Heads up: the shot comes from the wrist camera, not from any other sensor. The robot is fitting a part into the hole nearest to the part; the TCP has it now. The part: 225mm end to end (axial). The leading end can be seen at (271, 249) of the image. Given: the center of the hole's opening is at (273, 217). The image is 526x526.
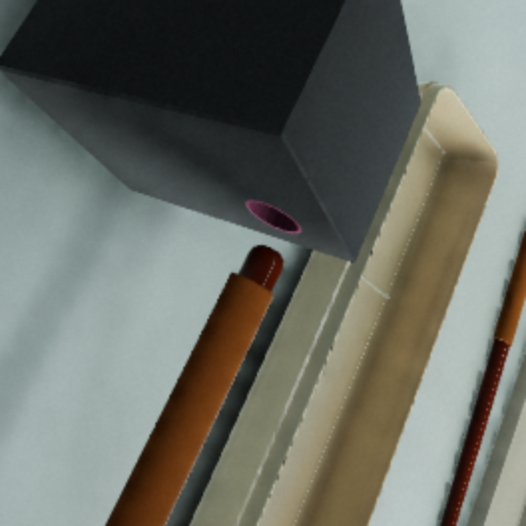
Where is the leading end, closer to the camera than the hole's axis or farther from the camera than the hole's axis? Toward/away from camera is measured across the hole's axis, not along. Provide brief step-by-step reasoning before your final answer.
Leading end at (271, 249), hole at (273, 217)
Gap along the axis ≈ 6.7 mm
Pushed straight in, it lands at (285, 218)
Its miss has a component of 4.1 px closer to the camera
Scale that way ≈ 1.43 px/mm
Offset = 4.1 / 1.43 = 2.9 mm
Answer: closer

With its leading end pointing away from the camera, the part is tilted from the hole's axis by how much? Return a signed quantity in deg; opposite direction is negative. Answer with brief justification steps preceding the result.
If it were straight, the part would be seen about 77° from end-on
It's seen about 77° from end-on
Its rear end leans 77 - 77 = 0°
Answer: 0

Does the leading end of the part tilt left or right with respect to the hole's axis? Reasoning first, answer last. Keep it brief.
Leading end at (271, 249)
30 mm back along its center line: (196, 399)
If it were straight, that would be at (201, 401)
The difference has a component of 4.7 px left
At about 5.73 px/mm, that's 4.7 / 5.73 = 0.8 mm
Its rear end leans asin(0.8 / 30) = 2° that way, so its leading end points right
Answer: right
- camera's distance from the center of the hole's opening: 12.4 cm
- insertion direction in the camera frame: [0.42, -0.86, 0.28]
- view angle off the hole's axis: 74 deg
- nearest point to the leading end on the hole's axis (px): (259, 247)
